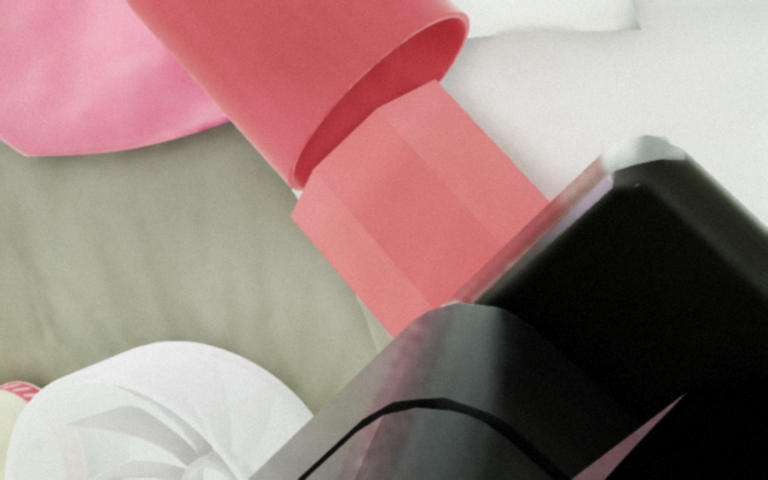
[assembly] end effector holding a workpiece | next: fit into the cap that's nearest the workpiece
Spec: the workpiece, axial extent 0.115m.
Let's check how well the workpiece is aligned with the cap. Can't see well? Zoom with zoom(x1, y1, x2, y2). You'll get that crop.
zoom(160, 0, 560, 400)
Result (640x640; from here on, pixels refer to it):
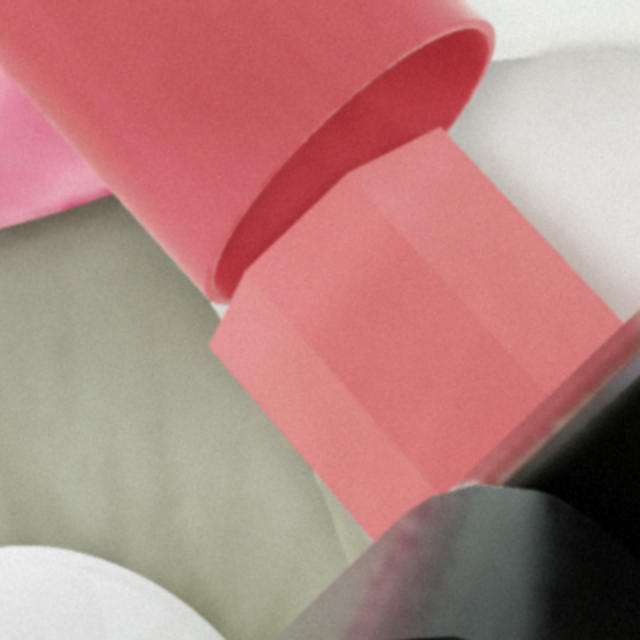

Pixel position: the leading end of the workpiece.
(339, 248)

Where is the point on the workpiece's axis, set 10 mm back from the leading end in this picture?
(414, 332)

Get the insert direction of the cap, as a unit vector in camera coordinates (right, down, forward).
[-0.67, -0.72, 0.15]

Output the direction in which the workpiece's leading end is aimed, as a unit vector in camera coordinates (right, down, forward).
[-0.64, -0.74, 0.21]

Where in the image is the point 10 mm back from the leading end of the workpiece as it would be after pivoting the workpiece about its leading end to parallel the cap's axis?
(418, 331)

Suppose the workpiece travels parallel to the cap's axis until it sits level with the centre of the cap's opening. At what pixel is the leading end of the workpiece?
(306, 213)

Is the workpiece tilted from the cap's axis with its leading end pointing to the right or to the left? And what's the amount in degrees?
2° right

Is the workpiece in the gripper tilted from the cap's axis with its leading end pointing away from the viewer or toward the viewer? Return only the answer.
away

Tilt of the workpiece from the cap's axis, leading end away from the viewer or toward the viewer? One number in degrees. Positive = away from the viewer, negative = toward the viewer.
3
